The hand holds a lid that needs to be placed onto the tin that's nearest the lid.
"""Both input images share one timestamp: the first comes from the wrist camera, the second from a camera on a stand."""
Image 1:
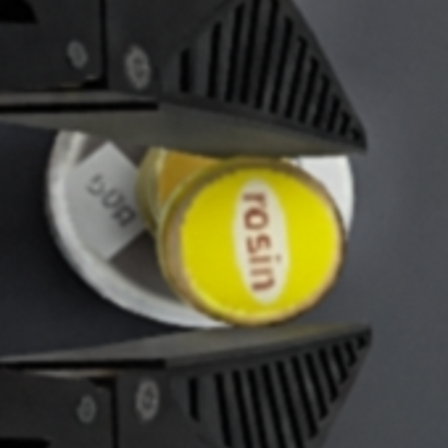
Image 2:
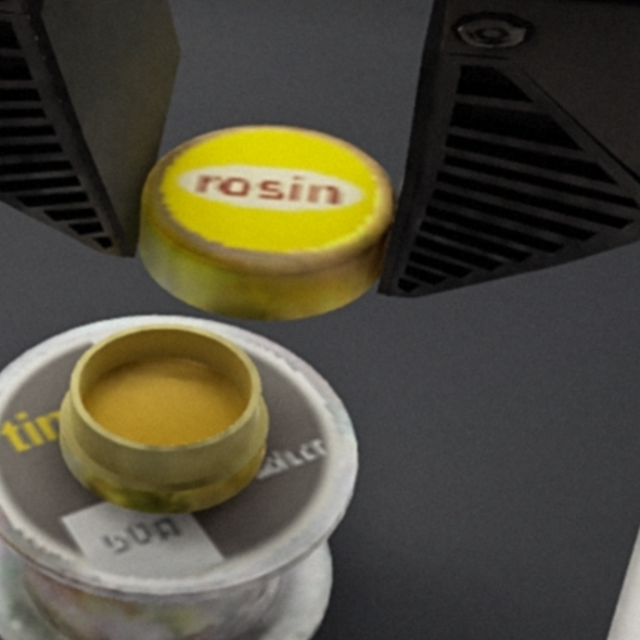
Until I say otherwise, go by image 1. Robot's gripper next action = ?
Move the lid 0.7 mm right and 11.3 mm up in the image. Then push it straight on.
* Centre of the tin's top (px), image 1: [226, 189]
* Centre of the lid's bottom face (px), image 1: [250, 242]
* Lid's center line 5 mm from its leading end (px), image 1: [256, 241]
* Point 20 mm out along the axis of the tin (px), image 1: [246, 182]
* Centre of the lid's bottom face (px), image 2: [261, 243]
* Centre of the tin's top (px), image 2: [164, 384]
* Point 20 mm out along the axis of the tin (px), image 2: [170, 272]
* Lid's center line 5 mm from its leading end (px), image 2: [265, 209]
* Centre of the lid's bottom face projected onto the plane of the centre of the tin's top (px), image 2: [242, 403]
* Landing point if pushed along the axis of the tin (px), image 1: [222, 245]

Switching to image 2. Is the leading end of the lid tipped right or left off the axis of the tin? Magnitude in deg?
1° left
